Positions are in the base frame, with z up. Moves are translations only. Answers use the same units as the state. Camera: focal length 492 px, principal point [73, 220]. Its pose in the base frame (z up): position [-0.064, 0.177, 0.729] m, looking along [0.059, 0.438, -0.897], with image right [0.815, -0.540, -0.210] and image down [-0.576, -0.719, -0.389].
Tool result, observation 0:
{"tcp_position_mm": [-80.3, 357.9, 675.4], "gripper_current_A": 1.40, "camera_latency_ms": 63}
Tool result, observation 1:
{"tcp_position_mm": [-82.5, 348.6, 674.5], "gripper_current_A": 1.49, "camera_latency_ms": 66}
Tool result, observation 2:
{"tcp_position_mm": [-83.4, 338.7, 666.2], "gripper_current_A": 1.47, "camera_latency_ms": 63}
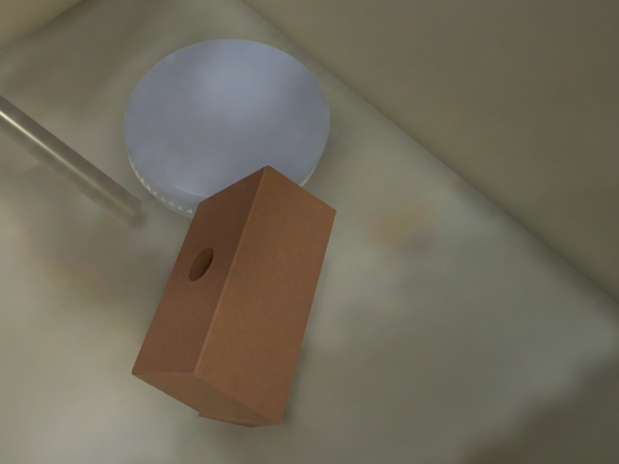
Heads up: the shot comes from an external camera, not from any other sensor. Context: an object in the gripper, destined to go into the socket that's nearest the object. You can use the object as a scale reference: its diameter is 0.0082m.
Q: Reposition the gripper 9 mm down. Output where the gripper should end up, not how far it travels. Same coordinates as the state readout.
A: [-83.4, 338.7, 657.2]

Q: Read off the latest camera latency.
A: 63 ms

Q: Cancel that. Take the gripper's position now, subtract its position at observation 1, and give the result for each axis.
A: [-0.9, -9.9, -8.3]
